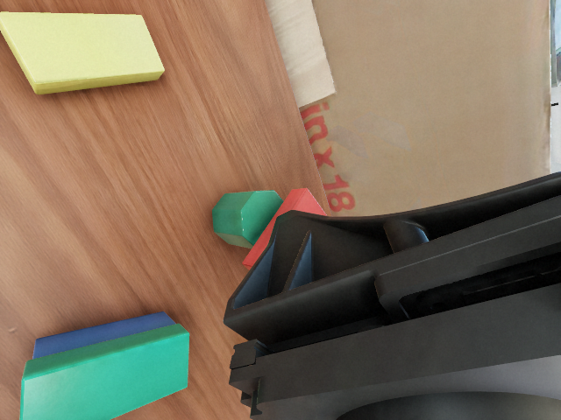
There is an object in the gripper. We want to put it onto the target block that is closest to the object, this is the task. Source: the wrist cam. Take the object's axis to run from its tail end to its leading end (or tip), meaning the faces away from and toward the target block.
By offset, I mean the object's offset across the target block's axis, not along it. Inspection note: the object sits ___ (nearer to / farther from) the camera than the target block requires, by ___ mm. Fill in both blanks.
Farther from, 9.7 mm

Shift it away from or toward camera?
Toward

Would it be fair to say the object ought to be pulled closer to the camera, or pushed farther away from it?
pulled

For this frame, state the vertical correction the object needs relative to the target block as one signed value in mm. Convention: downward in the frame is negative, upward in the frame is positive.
+10.4 mm
